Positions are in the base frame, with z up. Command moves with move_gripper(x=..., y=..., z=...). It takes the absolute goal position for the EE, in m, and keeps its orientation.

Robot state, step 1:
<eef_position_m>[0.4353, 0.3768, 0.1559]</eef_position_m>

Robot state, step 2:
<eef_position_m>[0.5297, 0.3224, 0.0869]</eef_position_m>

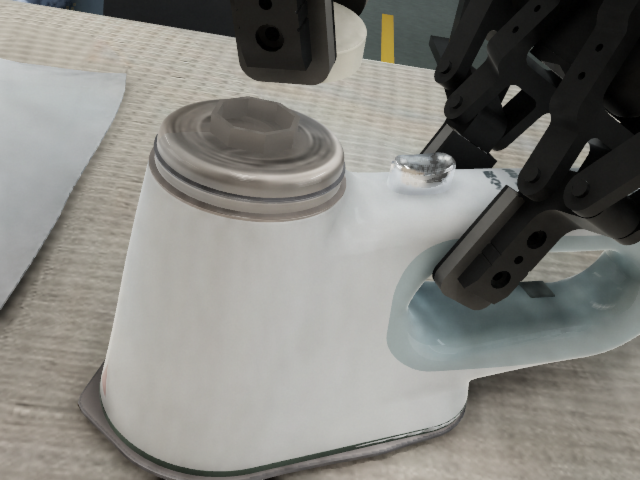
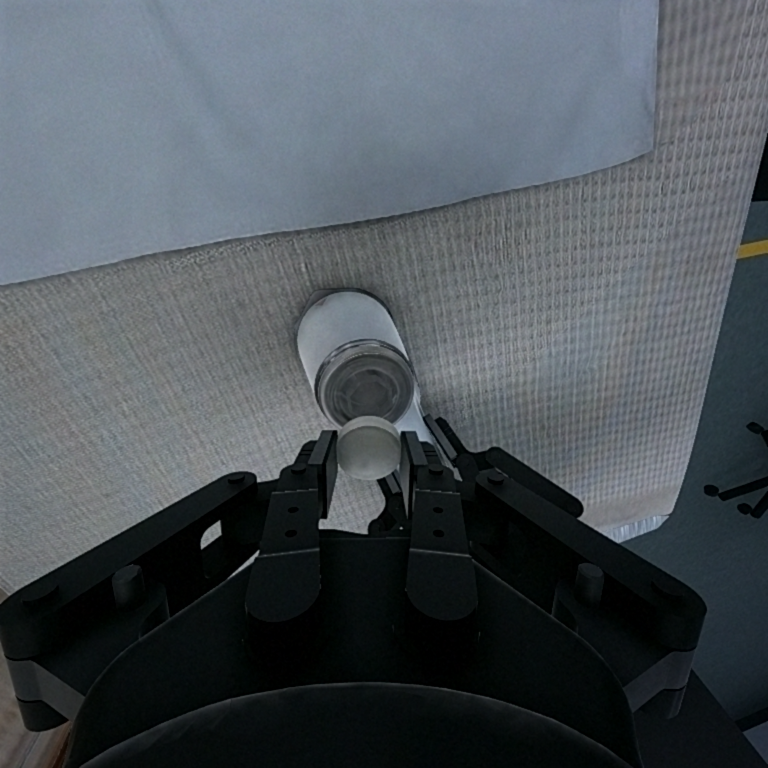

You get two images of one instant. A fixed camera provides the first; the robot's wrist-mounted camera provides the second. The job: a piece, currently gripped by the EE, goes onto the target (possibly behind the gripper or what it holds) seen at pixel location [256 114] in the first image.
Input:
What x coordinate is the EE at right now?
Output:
0.5297 m

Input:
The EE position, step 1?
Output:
[0.4353, 0.3768, 0.1559]

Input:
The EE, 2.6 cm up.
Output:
move_gripper(x=0.5297, y=0.3224, z=0.1129)
